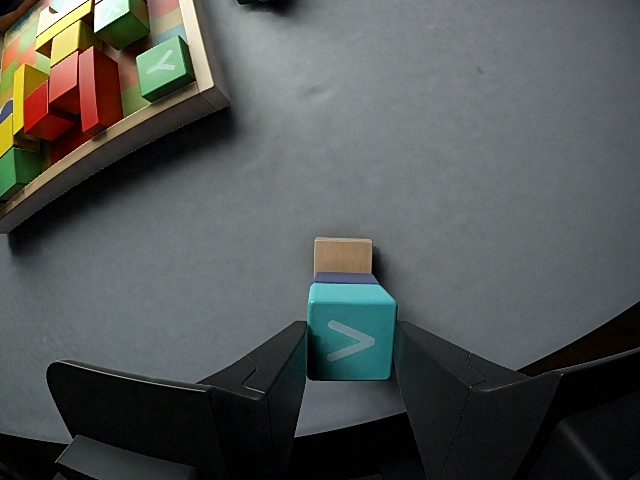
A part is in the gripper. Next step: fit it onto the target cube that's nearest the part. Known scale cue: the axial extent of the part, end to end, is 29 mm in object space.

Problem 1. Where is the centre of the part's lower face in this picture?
(345, 318)

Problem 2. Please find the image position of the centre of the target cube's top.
(344, 316)

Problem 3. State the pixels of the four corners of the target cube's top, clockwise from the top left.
(310, 281), (381, 283), (376, 349), (308, 347)

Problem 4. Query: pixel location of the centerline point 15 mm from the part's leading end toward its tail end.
(348, 329)

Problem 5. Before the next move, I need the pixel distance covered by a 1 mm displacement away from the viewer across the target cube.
2.3

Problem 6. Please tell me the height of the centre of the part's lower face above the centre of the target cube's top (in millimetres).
3

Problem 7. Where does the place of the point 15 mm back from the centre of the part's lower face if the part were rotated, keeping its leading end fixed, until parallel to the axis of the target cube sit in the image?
(346, 329)

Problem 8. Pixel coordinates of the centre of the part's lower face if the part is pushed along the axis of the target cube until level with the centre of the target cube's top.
(344, 316)

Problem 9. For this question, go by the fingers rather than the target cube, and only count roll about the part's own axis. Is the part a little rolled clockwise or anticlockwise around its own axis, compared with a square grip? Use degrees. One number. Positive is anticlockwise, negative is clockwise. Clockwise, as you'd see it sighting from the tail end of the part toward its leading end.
-1

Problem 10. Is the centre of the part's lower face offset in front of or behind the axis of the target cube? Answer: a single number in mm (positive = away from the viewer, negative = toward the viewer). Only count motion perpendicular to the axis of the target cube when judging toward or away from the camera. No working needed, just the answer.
0

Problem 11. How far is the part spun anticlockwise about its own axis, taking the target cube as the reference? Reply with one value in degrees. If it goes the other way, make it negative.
0
